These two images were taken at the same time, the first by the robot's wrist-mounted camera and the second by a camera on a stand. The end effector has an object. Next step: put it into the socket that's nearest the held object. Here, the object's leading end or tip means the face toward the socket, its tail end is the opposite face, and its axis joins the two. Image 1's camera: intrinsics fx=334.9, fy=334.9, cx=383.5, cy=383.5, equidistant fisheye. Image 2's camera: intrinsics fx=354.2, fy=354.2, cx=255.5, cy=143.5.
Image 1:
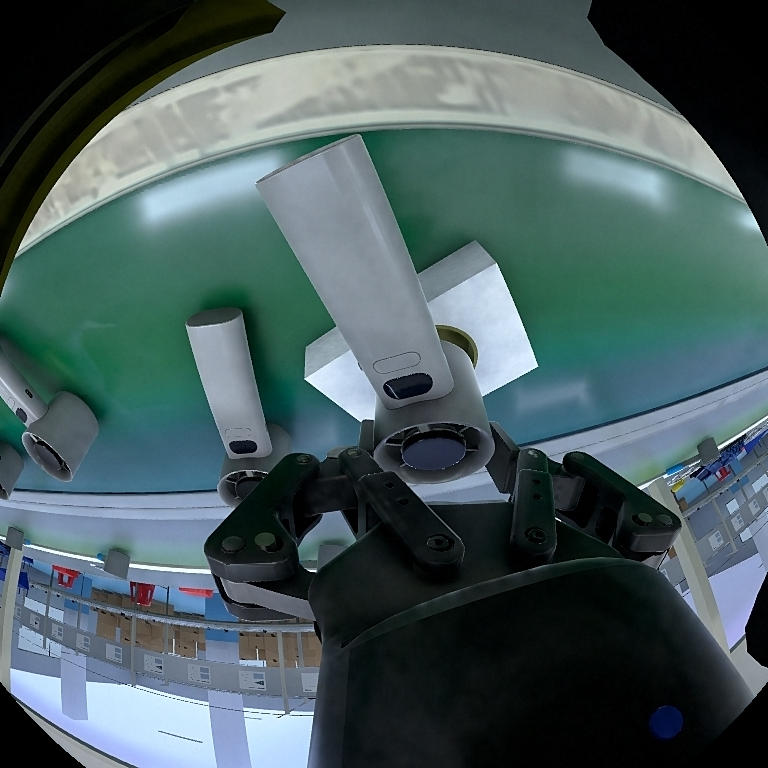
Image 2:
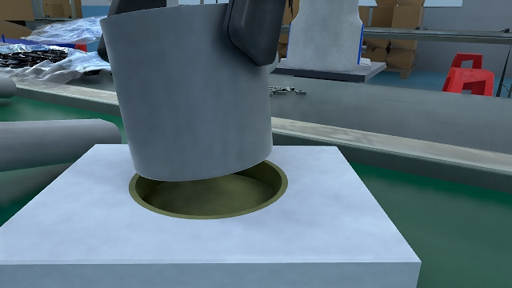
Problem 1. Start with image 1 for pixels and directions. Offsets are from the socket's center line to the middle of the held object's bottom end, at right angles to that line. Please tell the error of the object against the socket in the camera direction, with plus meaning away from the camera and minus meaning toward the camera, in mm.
-3.0 mm
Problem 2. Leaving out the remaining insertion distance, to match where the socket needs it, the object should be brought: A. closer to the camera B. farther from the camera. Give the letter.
B
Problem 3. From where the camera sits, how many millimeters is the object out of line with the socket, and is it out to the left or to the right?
3.2 mm, to the left
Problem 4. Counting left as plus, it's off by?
3.2 mm
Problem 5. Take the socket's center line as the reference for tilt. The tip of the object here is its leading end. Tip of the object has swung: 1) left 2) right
2
